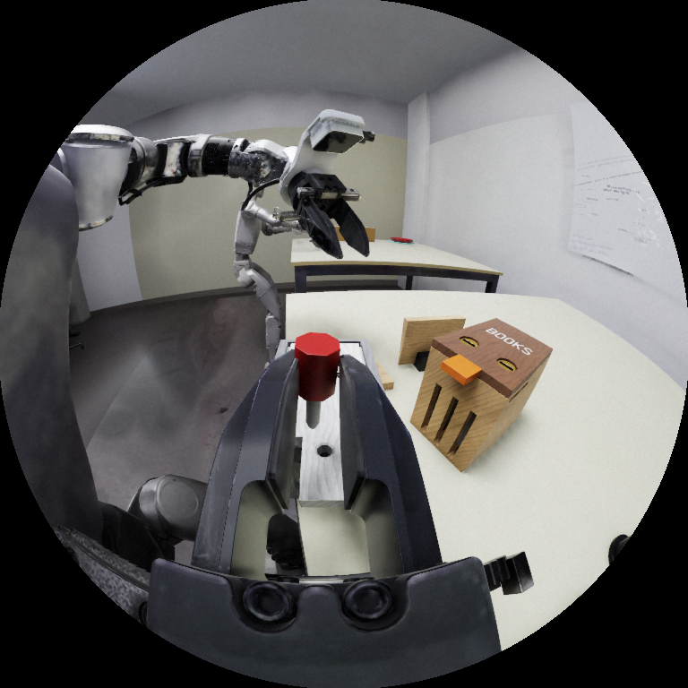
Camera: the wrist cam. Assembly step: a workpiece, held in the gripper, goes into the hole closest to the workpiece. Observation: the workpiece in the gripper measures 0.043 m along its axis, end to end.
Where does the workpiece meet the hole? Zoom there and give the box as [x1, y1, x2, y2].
[240, 350, 360, 470]
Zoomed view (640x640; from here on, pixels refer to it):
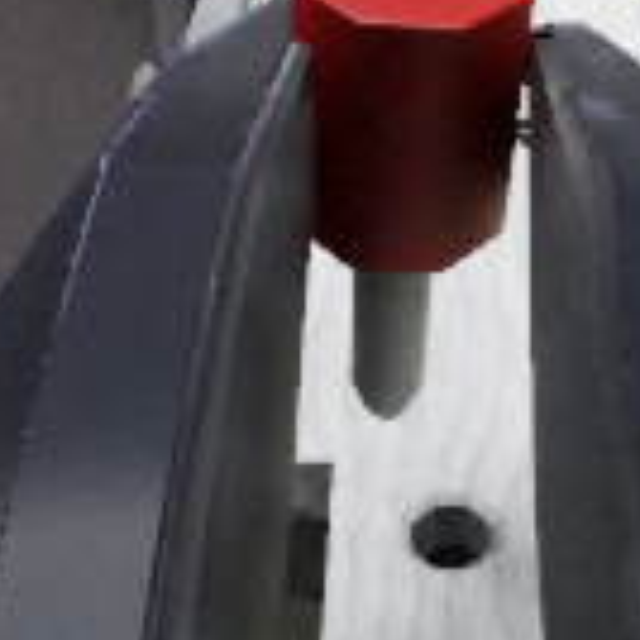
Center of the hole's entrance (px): (450, 530)
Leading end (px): (385, 407)
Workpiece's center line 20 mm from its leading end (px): (395, 233)
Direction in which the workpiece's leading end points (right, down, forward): [-0.12, 0.86, 0.49]
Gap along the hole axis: 15.0 mm
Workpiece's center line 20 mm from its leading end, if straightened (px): (371, 231)
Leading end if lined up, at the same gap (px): (445, 428)
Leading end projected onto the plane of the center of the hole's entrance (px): (395, 511)

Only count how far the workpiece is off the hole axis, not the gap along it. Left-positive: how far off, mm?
4.9 mm

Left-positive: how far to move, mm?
-4.9 mm

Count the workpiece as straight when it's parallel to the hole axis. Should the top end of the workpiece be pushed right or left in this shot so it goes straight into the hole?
Left.

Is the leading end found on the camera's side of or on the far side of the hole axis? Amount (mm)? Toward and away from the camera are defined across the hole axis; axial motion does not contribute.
2.6 mm to the far side

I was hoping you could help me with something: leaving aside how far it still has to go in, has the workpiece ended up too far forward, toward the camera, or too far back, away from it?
back
